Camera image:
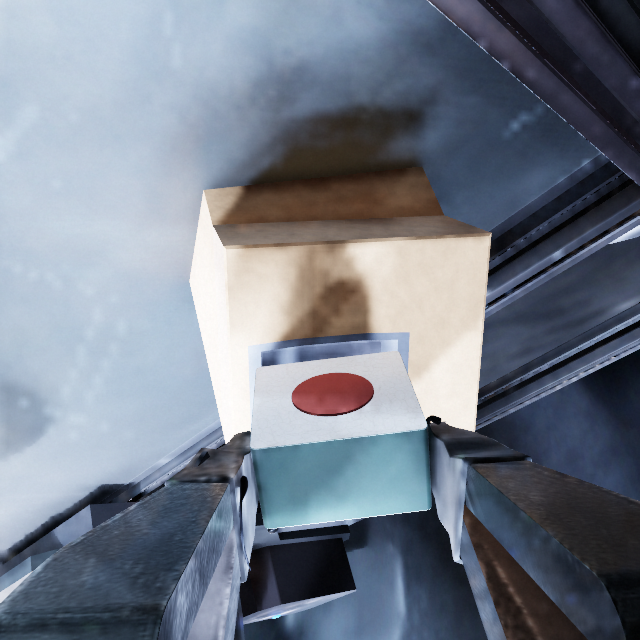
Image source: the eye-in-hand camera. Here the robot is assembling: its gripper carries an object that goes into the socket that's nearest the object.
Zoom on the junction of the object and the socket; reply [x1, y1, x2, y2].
[210, 340, 460, 590]
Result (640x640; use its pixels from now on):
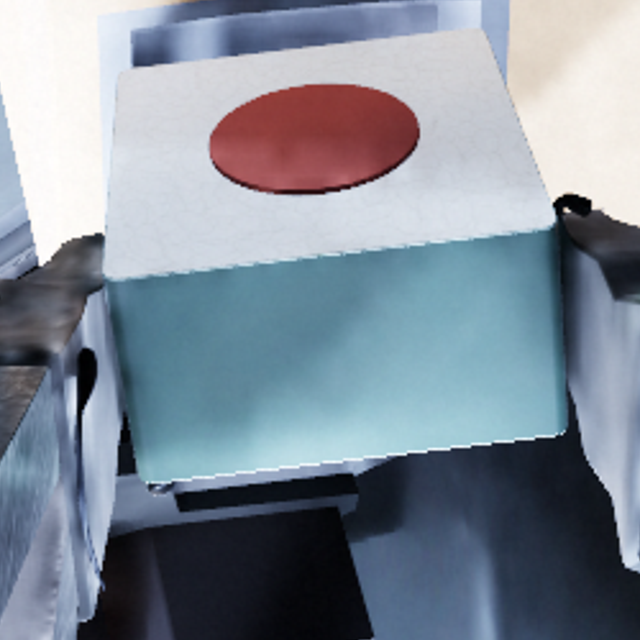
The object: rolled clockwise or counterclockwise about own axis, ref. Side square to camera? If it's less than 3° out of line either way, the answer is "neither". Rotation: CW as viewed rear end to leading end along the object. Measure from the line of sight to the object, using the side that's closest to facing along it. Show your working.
Across its leading end, its midline runs from x=132, y=159 to x=490, y=116
Square to the camera, that would run from x=132, y=160 to x=490, y=115
So it's rolled about 1° clockwise
So: neither
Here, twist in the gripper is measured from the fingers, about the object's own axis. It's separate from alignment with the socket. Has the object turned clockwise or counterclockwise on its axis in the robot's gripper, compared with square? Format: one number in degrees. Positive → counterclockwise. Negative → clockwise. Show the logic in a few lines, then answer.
Across its leading end, its midline runs from x=132, y=159 to x=490, y=116
Square in the fingers, that would run from x=130, y=146 to x=490, y=129
So it's rolled about 5° counterclockwise
So: +5
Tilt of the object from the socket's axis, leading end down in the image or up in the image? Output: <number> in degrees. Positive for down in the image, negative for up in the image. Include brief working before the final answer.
Leading end at x=311, y=137
30 mm back along its center line: x=334, y=317
If it were straight, that would be at x=404, y=286
The difference has a component of 26.7 px down in the image
At about 10.7 px/mm, that's 26.7 / 10.7 = 2.5 mm
Its rear end leans asin(2.5 / 30) = 5° that way, so its leading end points up in the image
So: -5
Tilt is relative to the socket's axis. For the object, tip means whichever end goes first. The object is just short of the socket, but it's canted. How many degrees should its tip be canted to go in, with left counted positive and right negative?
+11°
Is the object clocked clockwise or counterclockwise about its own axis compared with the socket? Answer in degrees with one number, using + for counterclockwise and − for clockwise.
+7
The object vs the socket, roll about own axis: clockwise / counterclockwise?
counterclockwise
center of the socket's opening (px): x=309, y=108
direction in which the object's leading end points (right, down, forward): [-0.05, -0.39, 0.92]
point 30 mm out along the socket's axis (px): x=398, y=245
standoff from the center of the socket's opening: 6.3 mm
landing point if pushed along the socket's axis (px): x=295, y=112
